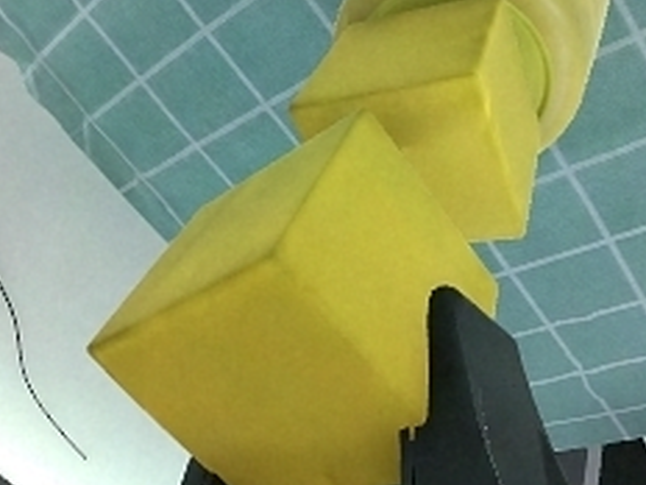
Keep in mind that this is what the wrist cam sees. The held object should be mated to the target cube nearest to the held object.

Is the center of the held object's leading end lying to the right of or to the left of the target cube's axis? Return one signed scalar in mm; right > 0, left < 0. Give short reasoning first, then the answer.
Leading end at (344, 246), target cube at (407, 175)
Gap along the axis ≈ 20.6 mm
Pushed straight on, it lands at (381, 166)
Its miss has a component of 27.1 px left
Scale that way ≈ 5.73 px/mm
Offset = 27.1 / 5.73 = 4.7 mm
Final answer: -4.7

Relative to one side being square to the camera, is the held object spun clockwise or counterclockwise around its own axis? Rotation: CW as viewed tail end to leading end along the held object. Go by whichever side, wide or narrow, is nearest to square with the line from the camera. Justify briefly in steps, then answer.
Across its leading end, its midline runs from (274, 160) to (407, 323)
Square to the camera, that would run from (244, 198) to (445, 293)
So it's rolled about 32° clockwise
Final answer: clockwise

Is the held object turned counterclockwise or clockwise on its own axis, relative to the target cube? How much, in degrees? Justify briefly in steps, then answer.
Across its leading end, its midline runs from (274, 160) to (407, 323)
Matched to the target cube, that would run from (305, 148) to (378, 330)
So it's rolled about 18° counterclockwise
Final answer: counterclockwise, 18°

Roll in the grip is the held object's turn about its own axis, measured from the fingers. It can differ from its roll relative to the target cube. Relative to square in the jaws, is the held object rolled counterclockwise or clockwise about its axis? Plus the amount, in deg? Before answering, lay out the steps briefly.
Across its leading end, its midline runs from (274, 160) to (407, 323)
Square in the fingers, that would run from (278, 158) to (404, 325)
So it's rolled about 2° counterclockwise
Final answer: counterclockwise, 2°

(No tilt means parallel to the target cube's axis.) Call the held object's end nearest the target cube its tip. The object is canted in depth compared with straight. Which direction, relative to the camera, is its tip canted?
Away from the camera

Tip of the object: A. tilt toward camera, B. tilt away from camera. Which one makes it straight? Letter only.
A

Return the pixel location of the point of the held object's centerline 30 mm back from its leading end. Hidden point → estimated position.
(277, 387)

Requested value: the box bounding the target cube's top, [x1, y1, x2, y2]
[283, 72, 526, 253]

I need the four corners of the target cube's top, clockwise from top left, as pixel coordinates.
(283, 107), (476, 72), (526, 240), (353, 253)

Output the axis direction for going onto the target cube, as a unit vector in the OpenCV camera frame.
[0.29, -0.57, 0.77]

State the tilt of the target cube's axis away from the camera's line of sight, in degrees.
41°

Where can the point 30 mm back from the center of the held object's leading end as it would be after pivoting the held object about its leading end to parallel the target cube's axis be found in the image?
(268, 407)
